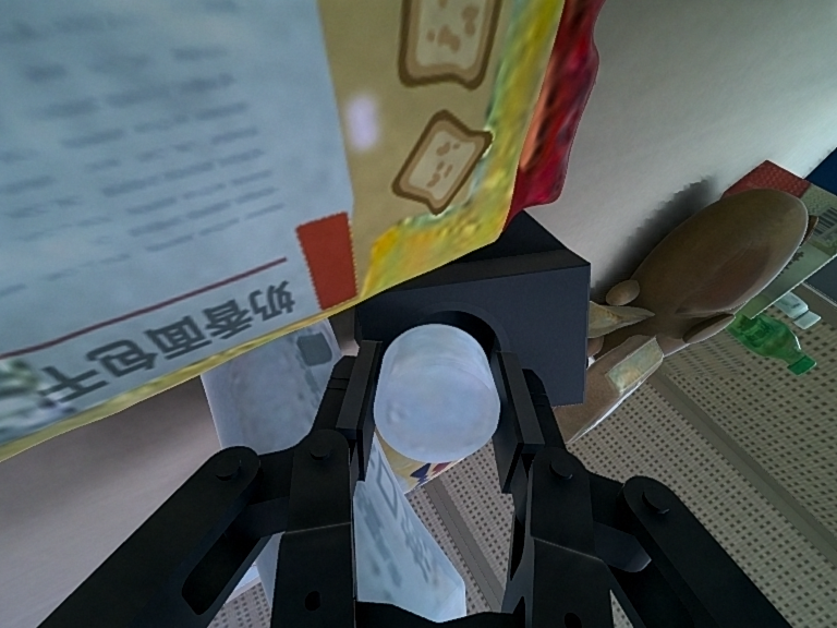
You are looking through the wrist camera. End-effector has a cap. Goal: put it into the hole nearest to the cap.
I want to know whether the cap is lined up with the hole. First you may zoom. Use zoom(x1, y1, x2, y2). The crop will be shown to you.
zoom(300, 230, 520, 450)
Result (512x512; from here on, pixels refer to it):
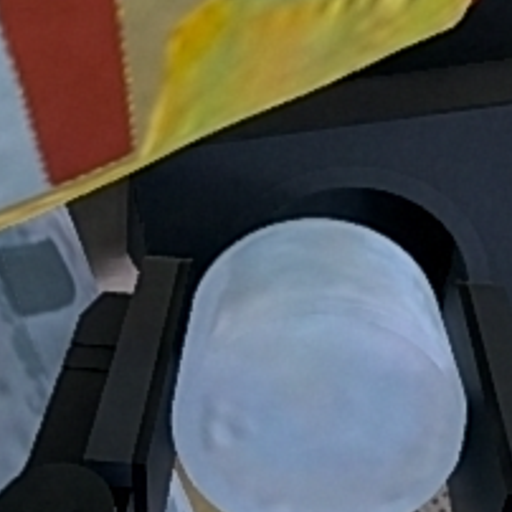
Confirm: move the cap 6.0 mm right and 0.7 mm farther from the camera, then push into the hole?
Yes. It's already straight, so go ahead.
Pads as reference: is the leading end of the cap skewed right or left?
Left
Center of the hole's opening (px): (349,297)
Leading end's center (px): (313,326)
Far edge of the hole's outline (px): (357,396)
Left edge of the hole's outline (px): (229,308)
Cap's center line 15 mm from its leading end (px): (316,386)
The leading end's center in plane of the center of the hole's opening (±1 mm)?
No
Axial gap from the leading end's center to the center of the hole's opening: 8.8 mm
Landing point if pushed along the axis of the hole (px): (311,297)
